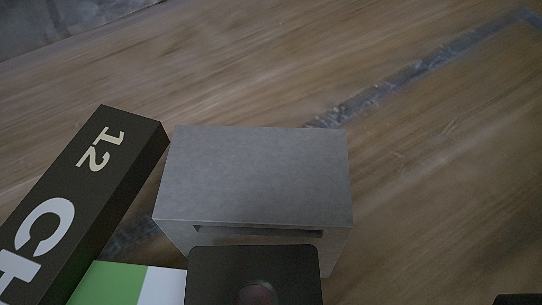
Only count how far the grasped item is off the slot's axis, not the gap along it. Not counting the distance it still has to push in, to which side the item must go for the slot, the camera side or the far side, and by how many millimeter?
To the camera side, 3.4 mm.

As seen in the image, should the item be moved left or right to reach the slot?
Right

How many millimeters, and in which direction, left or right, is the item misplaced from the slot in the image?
1.6 mm, left

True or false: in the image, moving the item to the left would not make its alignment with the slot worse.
False

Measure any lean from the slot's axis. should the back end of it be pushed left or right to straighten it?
left
